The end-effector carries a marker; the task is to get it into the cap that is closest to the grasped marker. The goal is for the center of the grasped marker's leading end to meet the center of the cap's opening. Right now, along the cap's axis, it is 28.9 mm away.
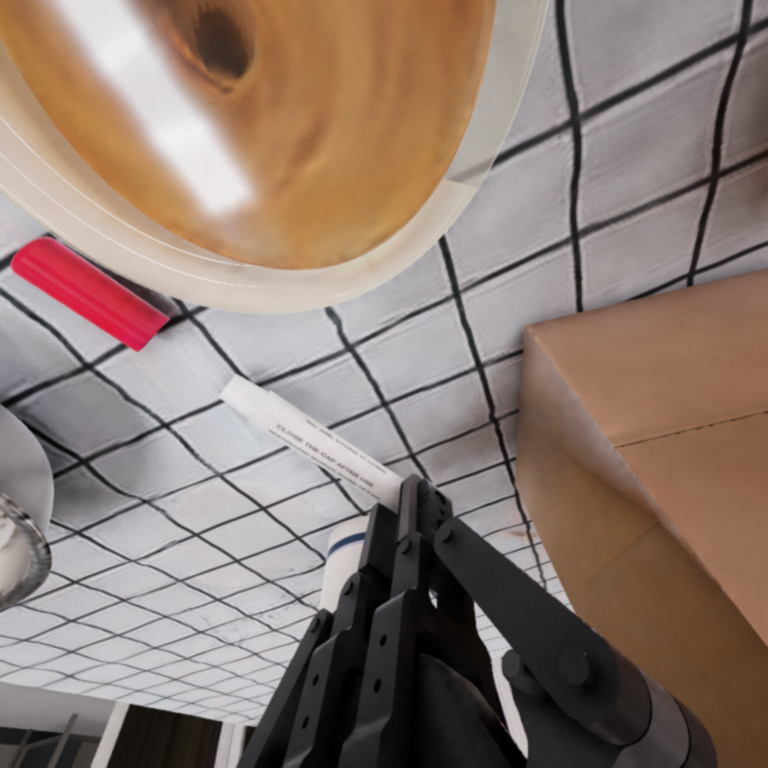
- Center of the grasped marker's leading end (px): [227, 385]
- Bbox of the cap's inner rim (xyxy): [140, 321, 167, 349]
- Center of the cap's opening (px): [154, 335]
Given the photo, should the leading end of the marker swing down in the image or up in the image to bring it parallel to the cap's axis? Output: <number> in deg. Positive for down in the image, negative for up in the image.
-1
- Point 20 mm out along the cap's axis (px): [205, 369]
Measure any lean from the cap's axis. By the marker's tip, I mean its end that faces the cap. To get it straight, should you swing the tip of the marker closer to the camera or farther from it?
closer
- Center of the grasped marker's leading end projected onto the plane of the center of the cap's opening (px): [153, 335]
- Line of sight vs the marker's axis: 87 degrees
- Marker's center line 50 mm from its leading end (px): [330, 451]
